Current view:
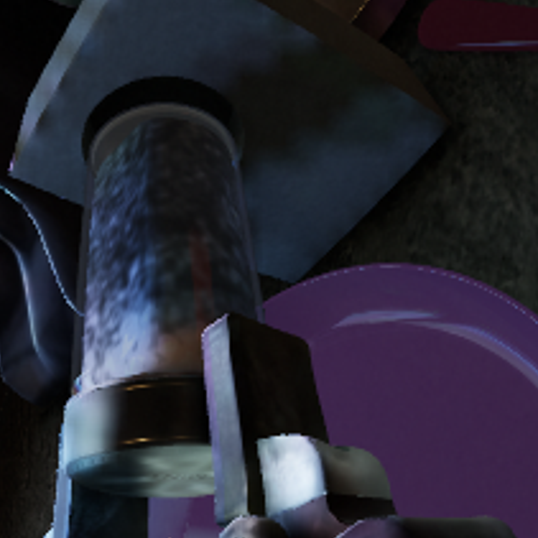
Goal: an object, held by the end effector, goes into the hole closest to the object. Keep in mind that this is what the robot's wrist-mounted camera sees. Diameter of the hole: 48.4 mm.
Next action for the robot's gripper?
Tilt the object's rear end 5.9° closer to the camera, pivoting on its leading end. Then push it straight in.
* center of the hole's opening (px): (163, 146)
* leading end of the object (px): (162, 155)
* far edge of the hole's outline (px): (167, 206)
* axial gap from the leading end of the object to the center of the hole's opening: 4.3 mm
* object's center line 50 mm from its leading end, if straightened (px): (172, 290)
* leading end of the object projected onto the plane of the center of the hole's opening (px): (162, 146)
